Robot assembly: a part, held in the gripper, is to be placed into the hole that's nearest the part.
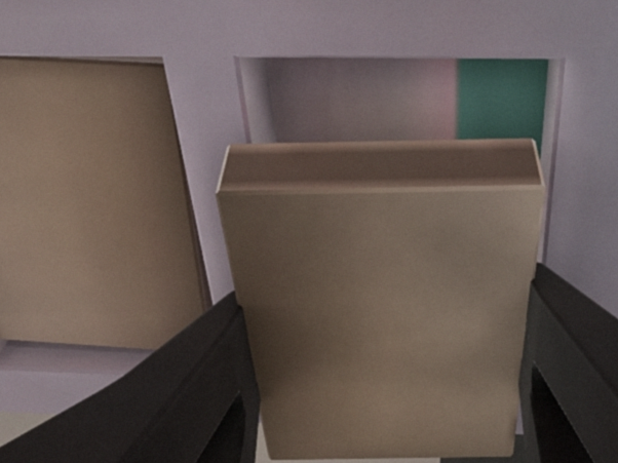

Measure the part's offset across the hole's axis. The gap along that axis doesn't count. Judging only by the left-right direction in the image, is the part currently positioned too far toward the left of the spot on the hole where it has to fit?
Yes

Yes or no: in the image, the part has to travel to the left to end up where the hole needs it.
No

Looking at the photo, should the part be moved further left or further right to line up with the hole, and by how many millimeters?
Further right, 1.4 mm

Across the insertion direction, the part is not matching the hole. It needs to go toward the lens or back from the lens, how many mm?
Toward the lens, 5.5 mm.

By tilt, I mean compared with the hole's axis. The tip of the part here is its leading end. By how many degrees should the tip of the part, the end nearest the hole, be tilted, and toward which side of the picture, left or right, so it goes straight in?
5° to the right

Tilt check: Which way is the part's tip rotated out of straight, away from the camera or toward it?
The tip is rotated 4° toward the camera.

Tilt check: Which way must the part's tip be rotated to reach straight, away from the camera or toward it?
The tip must be rotated 4° away from the camera.

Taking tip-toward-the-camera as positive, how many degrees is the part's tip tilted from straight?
4 degrees
